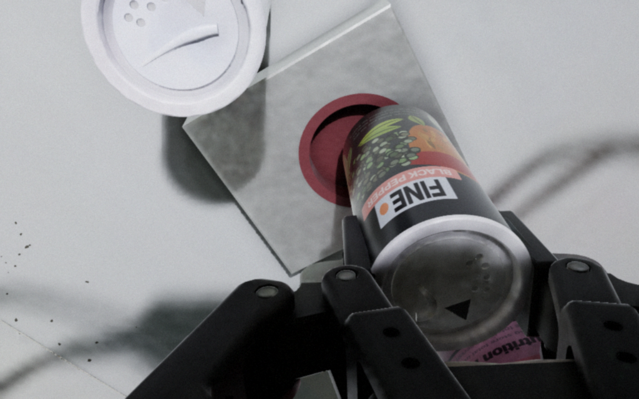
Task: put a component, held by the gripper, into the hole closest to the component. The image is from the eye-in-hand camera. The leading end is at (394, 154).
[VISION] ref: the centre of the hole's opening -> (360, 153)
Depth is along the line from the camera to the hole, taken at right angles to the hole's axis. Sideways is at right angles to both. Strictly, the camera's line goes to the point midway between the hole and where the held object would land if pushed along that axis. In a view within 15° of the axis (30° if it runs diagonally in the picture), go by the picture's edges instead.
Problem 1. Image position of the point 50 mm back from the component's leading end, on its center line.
(419, 217)

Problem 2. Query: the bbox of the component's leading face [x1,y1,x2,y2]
[342, 104, 446, 199]

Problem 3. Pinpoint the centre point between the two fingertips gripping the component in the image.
(426, 239)

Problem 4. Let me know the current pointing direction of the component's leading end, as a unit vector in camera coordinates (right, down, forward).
[-0.04, -0.47, 0.88]

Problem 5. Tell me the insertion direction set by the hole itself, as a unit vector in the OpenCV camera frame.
[-0.04, -0.47, 0.88]

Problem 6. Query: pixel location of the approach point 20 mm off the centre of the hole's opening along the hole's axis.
(366, 174)

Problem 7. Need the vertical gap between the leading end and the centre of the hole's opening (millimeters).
6.6 mm

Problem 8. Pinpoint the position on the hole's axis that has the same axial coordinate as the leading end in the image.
(362, 160)

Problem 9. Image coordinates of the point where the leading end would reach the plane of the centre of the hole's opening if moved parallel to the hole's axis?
(391, 148)

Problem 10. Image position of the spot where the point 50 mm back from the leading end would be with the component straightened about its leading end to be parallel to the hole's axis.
(420, 217)

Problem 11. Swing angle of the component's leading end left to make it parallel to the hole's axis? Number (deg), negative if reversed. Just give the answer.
0.4

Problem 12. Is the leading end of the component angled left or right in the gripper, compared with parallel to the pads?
Left
